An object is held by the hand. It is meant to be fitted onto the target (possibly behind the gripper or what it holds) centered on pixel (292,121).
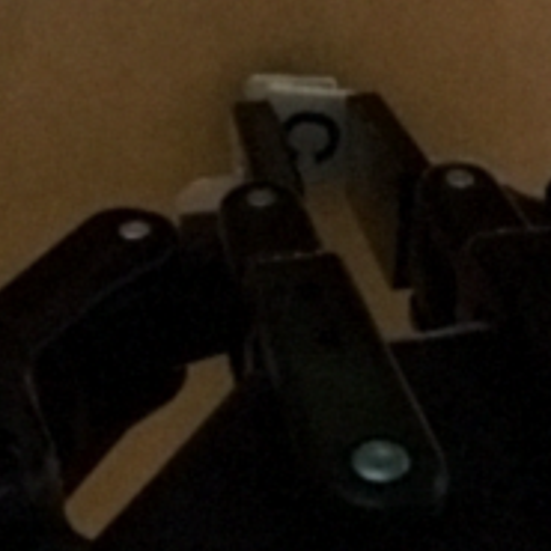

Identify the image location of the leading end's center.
(304, 132)
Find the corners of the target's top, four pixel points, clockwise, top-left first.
(249, 75), (338, 78), (333, 166), (245, 164)
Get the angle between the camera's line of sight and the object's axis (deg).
22°
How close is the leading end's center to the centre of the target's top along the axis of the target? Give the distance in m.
Unclear when looking along the axis: probably 0.0070 to 0.0280 m. A side view would settle it.
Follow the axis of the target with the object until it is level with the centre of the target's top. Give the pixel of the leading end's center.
(293, 121)
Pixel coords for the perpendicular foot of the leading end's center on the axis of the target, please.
(303, 133)
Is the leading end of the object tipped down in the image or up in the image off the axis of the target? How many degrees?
Unclear from this view: somewhere between 18° up and 17° down. A closer look or another angle would help.
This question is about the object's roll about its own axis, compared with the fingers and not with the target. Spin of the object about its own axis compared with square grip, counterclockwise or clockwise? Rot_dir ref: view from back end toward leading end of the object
Clockwise
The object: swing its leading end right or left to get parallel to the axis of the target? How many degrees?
Unclear from this view: probably between 26° left and 10° right. A closer look or another angle would help.
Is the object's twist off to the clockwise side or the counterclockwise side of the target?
clockwise
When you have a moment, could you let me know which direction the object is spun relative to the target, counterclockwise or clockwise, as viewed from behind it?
Clockwise
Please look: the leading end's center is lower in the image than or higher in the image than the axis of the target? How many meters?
Higher, 0.0001 m
